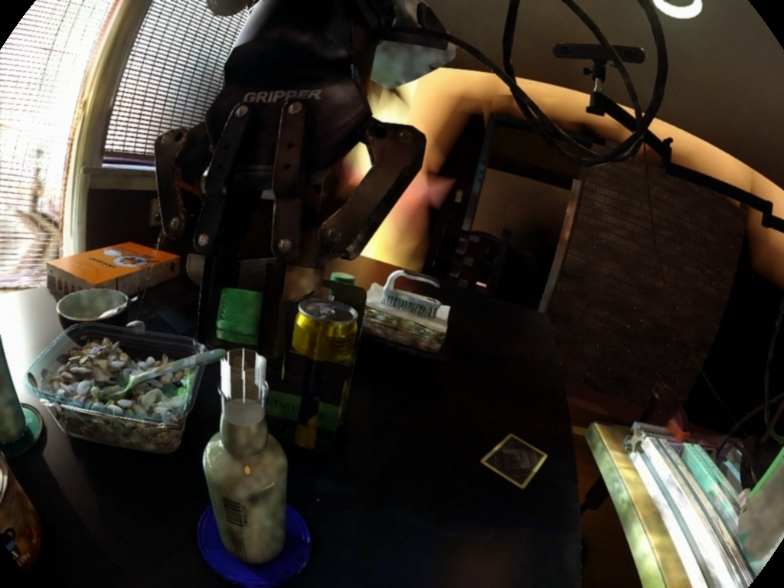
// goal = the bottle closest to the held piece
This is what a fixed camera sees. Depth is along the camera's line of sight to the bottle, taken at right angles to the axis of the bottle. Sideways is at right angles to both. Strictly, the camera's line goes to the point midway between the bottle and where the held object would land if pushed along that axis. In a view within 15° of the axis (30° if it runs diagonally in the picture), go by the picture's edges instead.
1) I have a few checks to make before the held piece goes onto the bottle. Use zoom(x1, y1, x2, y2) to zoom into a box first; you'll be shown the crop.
zoom(180, 290, 300, 410)
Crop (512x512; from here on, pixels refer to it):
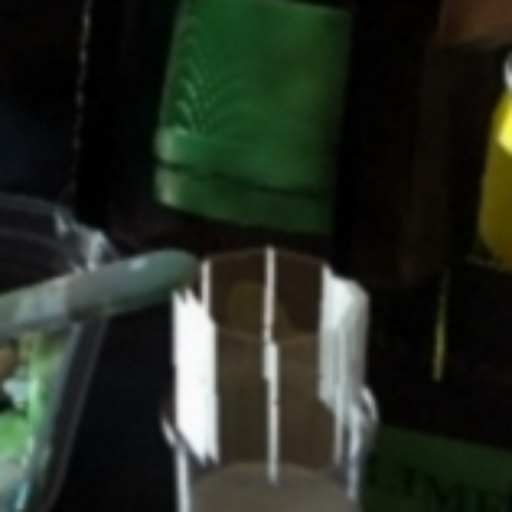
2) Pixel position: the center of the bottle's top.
(272, 294)
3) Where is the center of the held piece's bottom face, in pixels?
(271, 214)
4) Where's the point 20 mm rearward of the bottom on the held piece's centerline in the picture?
(297, 18)
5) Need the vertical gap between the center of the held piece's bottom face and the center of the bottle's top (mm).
9.1 mm
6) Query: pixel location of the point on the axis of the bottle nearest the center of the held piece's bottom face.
(275, 216)
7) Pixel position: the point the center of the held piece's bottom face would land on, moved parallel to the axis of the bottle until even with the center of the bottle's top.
(268, 291)
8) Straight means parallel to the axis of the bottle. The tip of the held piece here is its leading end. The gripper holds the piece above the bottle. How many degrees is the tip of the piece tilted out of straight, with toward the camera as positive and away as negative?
+21°
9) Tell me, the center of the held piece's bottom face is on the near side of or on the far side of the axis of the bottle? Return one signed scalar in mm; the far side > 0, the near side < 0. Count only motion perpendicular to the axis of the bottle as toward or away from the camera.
+0.5
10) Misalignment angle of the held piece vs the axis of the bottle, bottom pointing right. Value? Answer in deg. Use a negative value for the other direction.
-4
